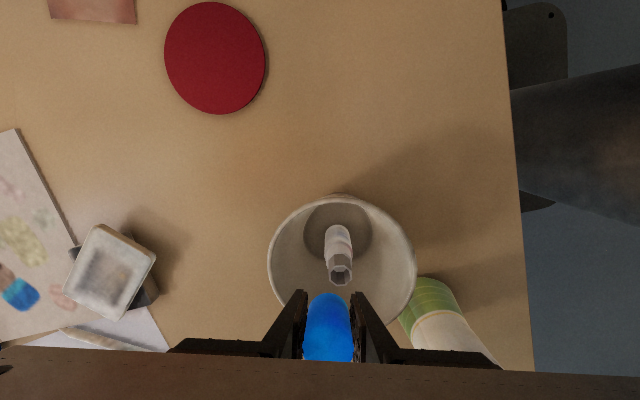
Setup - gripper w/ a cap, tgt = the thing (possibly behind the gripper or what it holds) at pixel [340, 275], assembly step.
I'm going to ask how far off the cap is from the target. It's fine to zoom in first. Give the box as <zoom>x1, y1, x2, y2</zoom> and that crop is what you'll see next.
<zoom>270, 190, 460, 380</zoom>
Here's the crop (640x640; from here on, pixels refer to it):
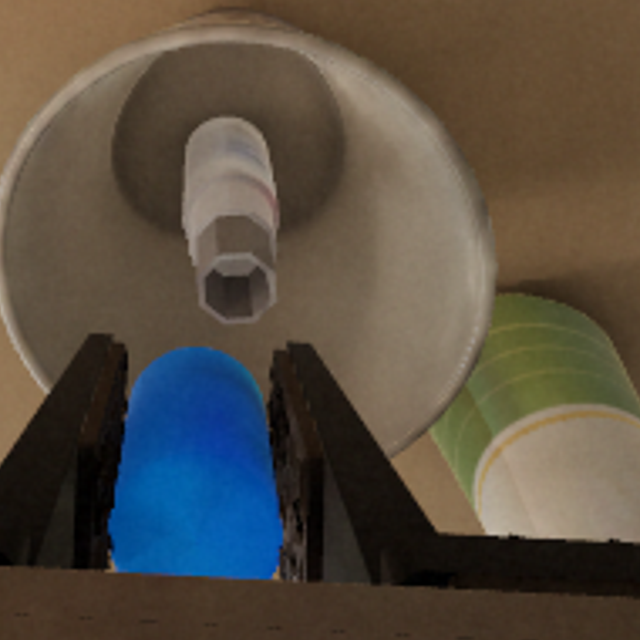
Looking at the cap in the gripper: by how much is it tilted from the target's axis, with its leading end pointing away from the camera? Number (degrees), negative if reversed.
11
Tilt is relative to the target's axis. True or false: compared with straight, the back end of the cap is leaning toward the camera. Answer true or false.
true
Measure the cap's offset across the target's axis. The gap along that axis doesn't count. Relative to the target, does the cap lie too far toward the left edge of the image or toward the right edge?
It lies too far toward the left edge.
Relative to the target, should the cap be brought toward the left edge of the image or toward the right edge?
It should be brought toward the right edge.
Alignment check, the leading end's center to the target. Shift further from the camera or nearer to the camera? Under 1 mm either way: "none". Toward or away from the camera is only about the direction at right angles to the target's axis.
Further
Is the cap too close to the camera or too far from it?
Too close
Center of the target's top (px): (237, 289)
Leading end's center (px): (196, 412)
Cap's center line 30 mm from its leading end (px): (195, 511)
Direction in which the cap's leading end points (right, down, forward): [0.03, -0.06, 1.00]
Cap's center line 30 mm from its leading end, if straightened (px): (196, 547)
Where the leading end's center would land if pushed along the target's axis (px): (196, 275)
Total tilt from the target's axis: 11°
